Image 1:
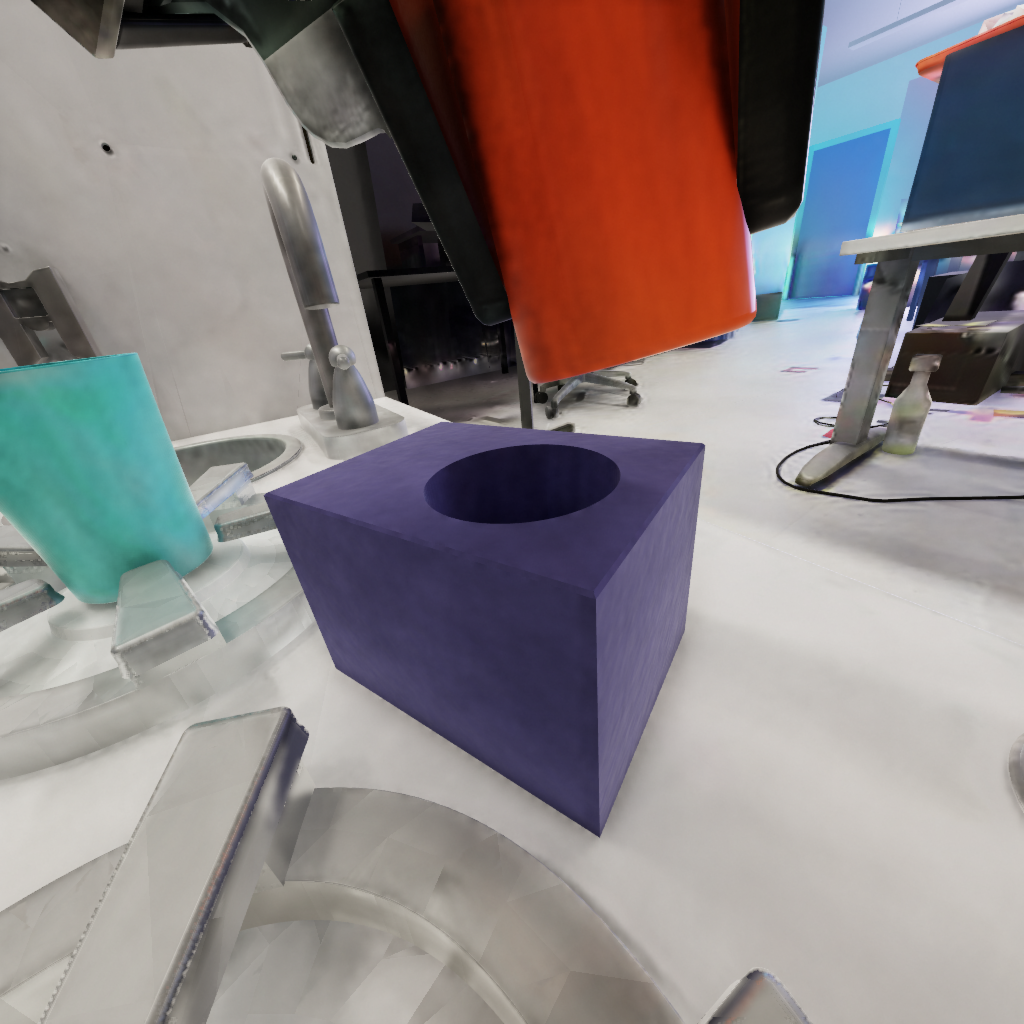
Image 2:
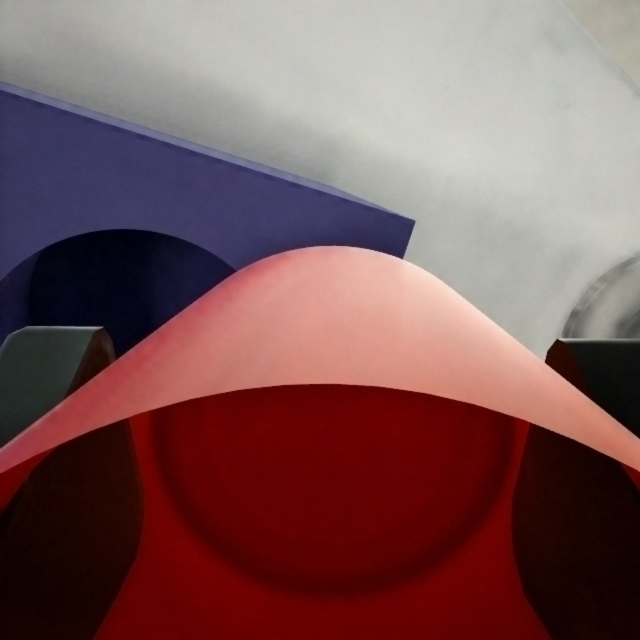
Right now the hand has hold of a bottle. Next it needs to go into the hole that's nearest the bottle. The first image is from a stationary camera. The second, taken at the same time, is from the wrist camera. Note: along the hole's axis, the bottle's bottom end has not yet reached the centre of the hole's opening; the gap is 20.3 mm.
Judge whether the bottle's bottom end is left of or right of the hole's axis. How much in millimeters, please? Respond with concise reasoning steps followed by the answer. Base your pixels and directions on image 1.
Leading end at (633, 356), hole at (520, 476)
Gap along the axis ≈ 20.3 mm
Pushed straight in, it lands at (630, 472)
Its miss has a component of 109.7 px right
Scale that way ≈ 5.36 px/mm
Offset = 109.7 / 5.36 = 20.5 mm
So: 20.5 mm right
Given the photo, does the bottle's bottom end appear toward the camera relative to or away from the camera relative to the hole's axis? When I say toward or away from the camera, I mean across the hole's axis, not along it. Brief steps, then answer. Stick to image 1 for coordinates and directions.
Image 1: leading end at (633, 356), hole at (520, 476)
Image 2: leading end at (331, 424), hole at (130, 386)
Let g be the gap along the axis, d the offset away from image 1's camera, and s the offset to the right in image 1
s ≈ 20.5 mm
In image 1 it looks 17.3 mm out along the axis: 0.93 g + 0.37 d - 0.05 s = 17.3
In image 2 it looks 0.6 mm out along the axis: 0.34 g - 0.87 d - 0.36 s = 0.6
Solving: g = 20.2 mm, d = -1.3 mm
So: Toward
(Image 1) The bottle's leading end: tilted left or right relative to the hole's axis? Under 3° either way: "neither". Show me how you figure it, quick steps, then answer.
Leading end at (633, 356)
30 mm back along its center line: (594, 134)
If it were straight, that would be at (639, 109)
The difference has a component of 42.5 px left
At about 7.79 px/mm, that's 42.5 / 7.79 = 5.5 mm
Its rear end leans asin(5.5 / 30) = 11° that way, so its leading end points right
So: Right
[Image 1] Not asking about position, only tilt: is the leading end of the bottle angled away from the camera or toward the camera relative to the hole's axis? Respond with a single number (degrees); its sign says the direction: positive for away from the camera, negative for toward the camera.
-7
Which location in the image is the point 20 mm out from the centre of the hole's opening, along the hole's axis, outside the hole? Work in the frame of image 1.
(509, 368)
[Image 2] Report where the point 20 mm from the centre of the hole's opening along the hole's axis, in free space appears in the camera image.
(116, 459)
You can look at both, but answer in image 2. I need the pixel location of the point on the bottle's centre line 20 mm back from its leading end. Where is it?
(330, 511)
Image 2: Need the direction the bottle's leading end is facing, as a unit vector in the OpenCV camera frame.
[0.02, -0.17, 0.99]
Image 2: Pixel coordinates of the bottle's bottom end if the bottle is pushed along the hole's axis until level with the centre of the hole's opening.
(299, 360)
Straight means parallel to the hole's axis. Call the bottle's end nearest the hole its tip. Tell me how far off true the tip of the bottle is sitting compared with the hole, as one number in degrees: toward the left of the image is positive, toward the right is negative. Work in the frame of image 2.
-11°
